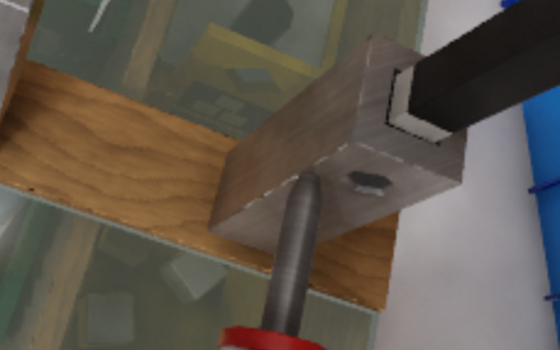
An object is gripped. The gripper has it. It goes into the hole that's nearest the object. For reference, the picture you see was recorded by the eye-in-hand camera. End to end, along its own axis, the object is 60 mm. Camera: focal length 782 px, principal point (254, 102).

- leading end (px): (310, 174)
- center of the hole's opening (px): (369, 183)
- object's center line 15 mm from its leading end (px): (292, 262)
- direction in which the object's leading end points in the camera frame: [0.21, -0.89, 0.40]
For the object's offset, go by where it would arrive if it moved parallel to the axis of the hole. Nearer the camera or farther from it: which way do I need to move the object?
Farther from it.
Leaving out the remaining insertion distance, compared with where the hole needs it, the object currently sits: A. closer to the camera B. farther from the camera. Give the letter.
A
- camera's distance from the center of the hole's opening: 13.3 cm
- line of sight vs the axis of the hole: 68°
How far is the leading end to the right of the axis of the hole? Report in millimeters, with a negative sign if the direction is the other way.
-10
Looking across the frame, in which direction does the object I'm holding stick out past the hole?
To the left.
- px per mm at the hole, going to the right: 6.1
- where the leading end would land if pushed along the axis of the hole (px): (312, 166)
